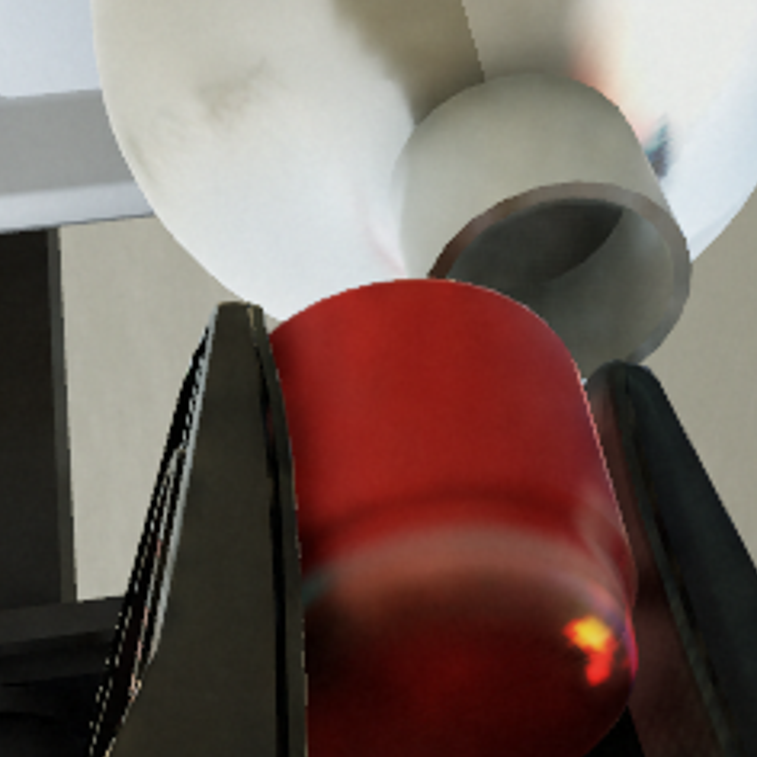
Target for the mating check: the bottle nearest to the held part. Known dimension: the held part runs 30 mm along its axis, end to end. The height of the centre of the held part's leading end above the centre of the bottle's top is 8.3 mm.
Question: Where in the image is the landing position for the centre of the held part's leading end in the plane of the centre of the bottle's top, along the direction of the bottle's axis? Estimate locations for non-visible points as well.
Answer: (382, 344)

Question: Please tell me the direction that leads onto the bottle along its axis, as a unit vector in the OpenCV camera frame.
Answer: [-0.13, -0.68, 0.73]

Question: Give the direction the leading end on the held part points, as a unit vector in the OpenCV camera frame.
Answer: [-0.09, -0.69, 0.72]

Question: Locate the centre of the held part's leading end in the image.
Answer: (399, 410)

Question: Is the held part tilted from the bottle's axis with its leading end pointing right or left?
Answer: Right

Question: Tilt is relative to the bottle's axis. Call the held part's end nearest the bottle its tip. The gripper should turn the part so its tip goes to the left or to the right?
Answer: So the tip goes to the left.

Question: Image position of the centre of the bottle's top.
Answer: (556, 298)

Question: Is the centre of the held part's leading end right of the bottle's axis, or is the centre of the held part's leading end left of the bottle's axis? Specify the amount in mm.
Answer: Left, 14.5 mm

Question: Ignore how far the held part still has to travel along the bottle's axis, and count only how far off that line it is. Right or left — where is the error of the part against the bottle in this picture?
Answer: Left

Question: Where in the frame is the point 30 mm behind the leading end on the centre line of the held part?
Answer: (454, 713)
